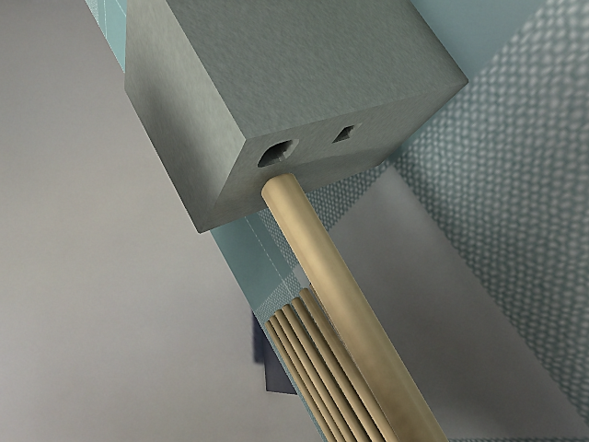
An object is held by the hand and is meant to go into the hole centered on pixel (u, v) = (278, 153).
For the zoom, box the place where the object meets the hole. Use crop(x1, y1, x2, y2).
crop(170, 90, 400, 320)
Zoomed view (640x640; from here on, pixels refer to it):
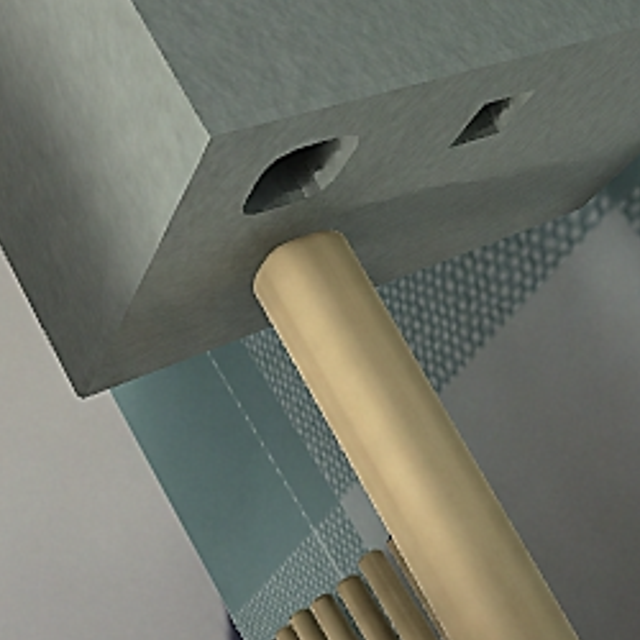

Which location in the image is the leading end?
x=293, y=255

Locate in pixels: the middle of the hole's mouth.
x=300, y=175

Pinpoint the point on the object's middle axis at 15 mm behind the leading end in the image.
x=412, y=463

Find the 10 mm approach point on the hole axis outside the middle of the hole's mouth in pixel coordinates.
x=389, y=327

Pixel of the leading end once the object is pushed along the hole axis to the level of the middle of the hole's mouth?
x=283, y=236

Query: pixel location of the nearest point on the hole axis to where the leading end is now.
x=312, y=196

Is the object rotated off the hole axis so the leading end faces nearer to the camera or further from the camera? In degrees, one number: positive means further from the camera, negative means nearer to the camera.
1

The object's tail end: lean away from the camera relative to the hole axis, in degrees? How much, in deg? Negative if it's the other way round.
-1

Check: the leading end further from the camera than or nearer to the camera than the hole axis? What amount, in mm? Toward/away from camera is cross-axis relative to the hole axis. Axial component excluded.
7.6 mm further

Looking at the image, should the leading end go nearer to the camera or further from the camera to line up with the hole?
nearer
